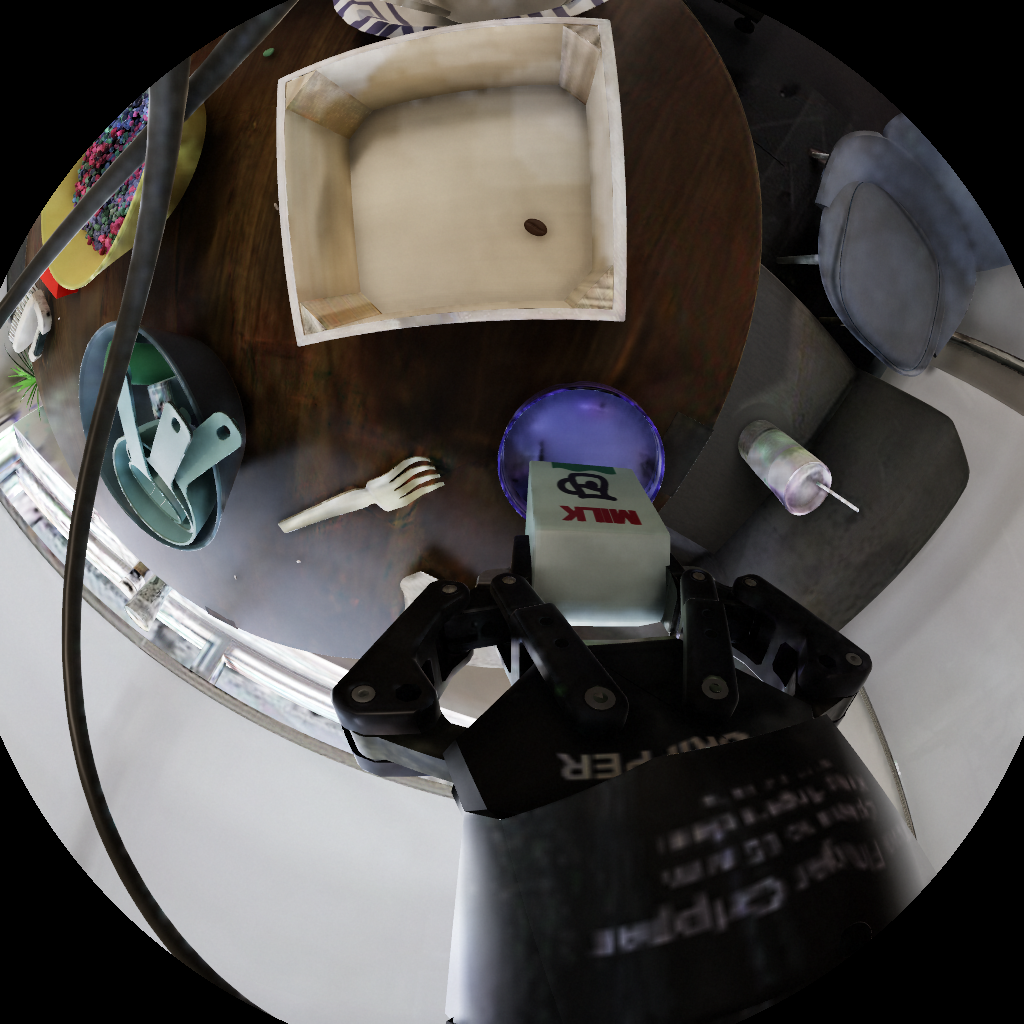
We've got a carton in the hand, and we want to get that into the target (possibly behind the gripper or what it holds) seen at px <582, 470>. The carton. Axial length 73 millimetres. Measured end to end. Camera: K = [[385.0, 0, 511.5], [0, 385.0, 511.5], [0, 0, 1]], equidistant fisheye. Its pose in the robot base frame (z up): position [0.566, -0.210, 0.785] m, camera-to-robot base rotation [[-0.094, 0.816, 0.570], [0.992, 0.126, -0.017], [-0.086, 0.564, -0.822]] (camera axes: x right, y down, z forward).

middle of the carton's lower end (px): [576, 508]
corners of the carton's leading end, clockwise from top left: [529, 459], [634, 467], [615, 549], [522, 544]
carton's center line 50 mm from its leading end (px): [590, 573]
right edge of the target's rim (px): [663, 460]
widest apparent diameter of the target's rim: 162 px
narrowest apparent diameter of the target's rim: 145 px
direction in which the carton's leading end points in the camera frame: [0.03, -0.54, 0.84]
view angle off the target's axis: 28.4°
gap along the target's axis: 25.7 mm
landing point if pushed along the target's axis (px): [574, 482]
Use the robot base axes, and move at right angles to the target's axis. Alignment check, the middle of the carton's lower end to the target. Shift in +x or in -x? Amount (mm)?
-x, 8.6 mm
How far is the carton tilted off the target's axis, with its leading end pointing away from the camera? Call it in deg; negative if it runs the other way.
1.4
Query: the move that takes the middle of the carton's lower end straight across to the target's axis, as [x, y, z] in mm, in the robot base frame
[-8.6, 3.2, 0.0]
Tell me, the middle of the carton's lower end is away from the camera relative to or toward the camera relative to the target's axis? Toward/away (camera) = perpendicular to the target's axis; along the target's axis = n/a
away
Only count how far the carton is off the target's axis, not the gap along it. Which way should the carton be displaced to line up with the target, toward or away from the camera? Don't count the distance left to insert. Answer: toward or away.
toward
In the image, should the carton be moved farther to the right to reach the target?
Yes
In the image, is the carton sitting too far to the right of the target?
No
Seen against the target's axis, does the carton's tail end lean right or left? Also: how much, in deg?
right, 3.7°
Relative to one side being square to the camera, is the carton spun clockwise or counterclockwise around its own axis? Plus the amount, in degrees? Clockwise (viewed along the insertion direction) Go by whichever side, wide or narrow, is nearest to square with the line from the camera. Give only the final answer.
clockwise, 18.8°
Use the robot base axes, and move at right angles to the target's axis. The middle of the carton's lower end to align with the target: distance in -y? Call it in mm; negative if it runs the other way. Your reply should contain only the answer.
-3.2
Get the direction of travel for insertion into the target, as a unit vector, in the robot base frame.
[0.00, 0.00, -1.00]
